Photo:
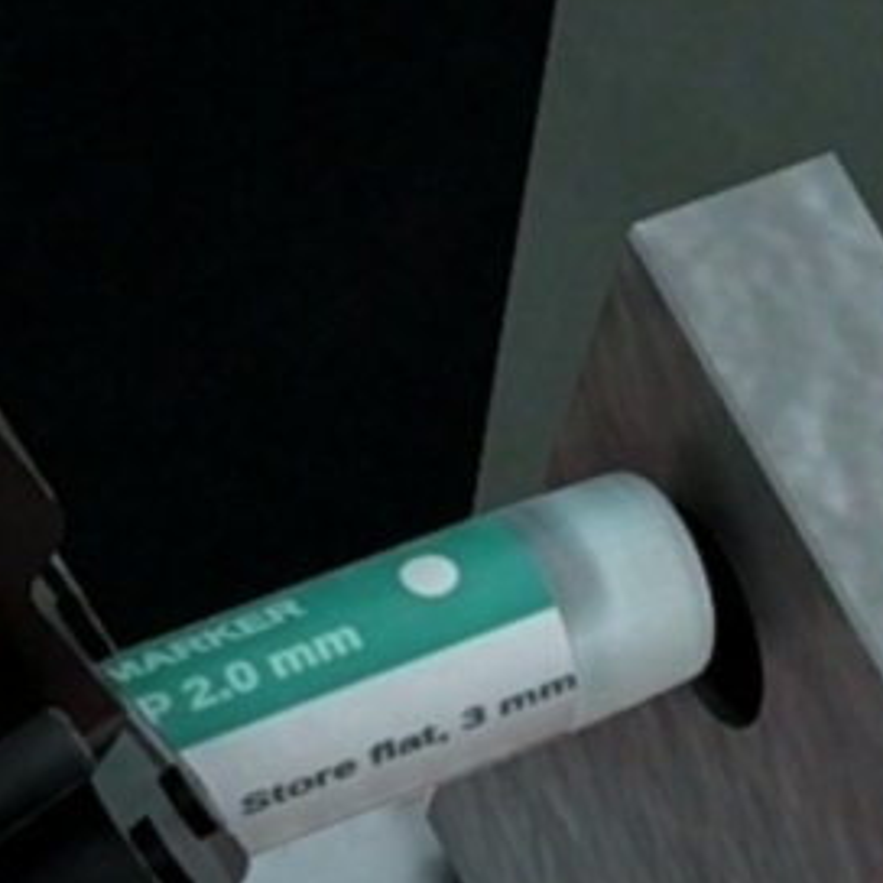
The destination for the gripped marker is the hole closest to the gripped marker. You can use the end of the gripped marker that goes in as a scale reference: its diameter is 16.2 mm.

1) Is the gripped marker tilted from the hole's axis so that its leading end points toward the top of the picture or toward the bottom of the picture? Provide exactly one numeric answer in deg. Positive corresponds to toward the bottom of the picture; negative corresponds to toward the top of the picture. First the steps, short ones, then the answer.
Leading end at [669, 569]
30 mm back along its center line: [290, 715]
If it were straight, that would be at [290, 713]
The difference has a component of 2.1 px toward the bottom of the picture
At about 14.56 px/mm, that's 2.1 / 14.56 = 0.1 mm
Its rear end leans asin(0.1 / 30) = 0° that way
Answer: 0
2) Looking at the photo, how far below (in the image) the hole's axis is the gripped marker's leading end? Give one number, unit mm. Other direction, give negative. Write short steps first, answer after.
Leading end at [669, 569], hole at [702, 614]
Gap along the axis ≈ 2.4 mm
Pushed straight in, it lands at [698, 557]
Its miss has a component of 54.5 px toward the top of the picture
Scale that way ≈ 14.27 px/mm
Offset = 54.5 / 14.27 = 3.8 mm
Answer: -3.8
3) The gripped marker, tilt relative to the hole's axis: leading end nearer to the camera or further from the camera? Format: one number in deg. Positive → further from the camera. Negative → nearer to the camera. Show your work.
Leading end at [669, 569]
30 mm back along its center line: [290, 715]
If it were straight, that would be at [290, 713]
The difference has a component of 0.7 px further from the camera
At about 4.84 px/mm, that's 0.7 / 4.84 = 0.1 mm
Its rear end leans asin(0.1 / 30) = 0° that way
Answer: 0
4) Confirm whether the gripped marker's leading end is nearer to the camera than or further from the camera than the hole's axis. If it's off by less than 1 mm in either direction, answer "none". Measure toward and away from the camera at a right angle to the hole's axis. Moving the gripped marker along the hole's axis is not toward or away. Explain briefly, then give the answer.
Leading end at [669, 569], hole at [702, 614]
Gap along the axis ≈ 2.4 mm
Pushed straight in, it lands at [698, 557]
Its miss has a component of 17.1 px nearer to the camera
Scale that way ≈ 5.35 px/mm
Offset = 17.1 / 5.35 = 3.2 mm
Answer: nearer
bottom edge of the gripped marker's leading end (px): [708, 671]
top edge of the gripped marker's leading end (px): [629, 466]
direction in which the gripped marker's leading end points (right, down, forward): [0.87, -0.34, 0.36]
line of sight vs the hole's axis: 68°
